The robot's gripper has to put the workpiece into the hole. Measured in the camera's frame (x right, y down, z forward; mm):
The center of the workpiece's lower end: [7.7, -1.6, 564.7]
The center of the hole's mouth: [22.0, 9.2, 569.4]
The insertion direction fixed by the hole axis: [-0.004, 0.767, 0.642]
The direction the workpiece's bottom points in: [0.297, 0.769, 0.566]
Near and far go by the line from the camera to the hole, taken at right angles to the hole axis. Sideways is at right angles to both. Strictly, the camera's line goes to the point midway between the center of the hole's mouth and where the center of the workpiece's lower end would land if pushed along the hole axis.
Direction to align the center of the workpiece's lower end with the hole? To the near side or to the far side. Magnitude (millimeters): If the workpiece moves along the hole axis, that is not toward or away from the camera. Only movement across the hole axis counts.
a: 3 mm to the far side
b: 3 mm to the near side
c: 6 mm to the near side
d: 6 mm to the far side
b
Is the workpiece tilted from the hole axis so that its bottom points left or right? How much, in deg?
18° right
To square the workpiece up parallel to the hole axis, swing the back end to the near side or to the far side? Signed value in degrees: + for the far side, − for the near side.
-3
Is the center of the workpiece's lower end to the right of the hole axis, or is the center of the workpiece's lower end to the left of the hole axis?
Left
